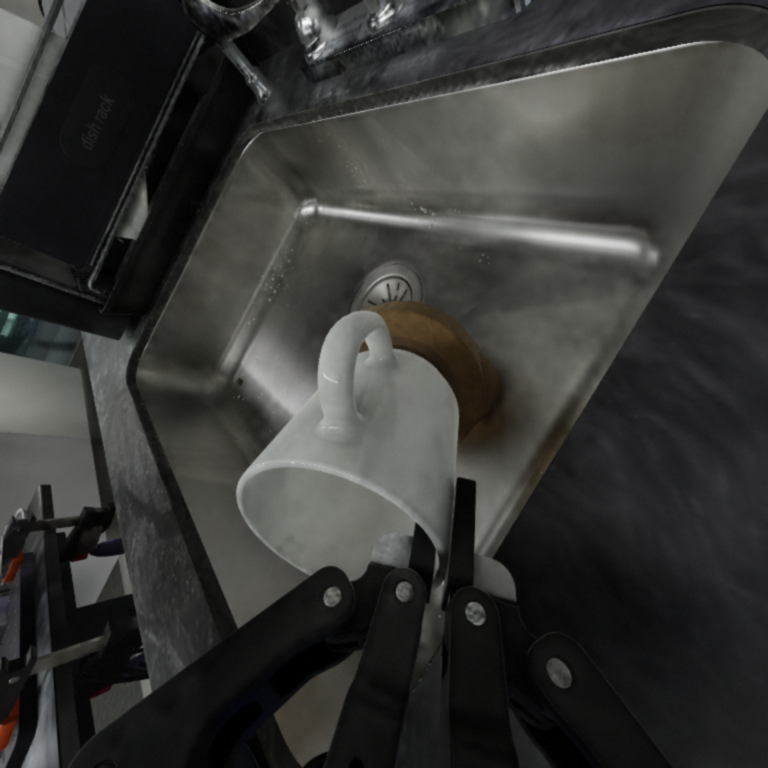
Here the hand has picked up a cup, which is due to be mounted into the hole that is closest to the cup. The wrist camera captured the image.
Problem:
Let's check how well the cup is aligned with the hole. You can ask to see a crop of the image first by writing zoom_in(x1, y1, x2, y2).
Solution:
zoom_in(220, 190, 600, 570)
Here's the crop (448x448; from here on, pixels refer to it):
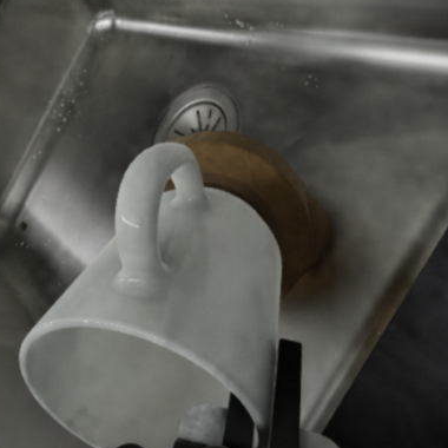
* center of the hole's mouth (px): (207, 240)
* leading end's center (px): (207, 243)
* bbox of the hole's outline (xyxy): [150, 182, 269, 290]
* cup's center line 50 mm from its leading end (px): (176, 316)
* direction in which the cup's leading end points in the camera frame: [0.27, -0.54, 0.80]
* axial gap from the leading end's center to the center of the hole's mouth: 32.6 mm
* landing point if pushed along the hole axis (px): (218, 216)
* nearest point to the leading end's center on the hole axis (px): (194, 269)
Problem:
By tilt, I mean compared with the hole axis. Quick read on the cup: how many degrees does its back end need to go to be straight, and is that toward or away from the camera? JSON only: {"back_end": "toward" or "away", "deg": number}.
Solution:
{"back_end": "toward", "deg": 6}
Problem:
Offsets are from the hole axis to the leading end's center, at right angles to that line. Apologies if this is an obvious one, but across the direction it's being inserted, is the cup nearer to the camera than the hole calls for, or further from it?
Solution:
nearer
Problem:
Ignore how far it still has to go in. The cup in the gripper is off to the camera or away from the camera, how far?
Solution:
To the camera, 18.4 mm.
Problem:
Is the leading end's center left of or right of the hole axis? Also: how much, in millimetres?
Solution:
right, 0.6 mm
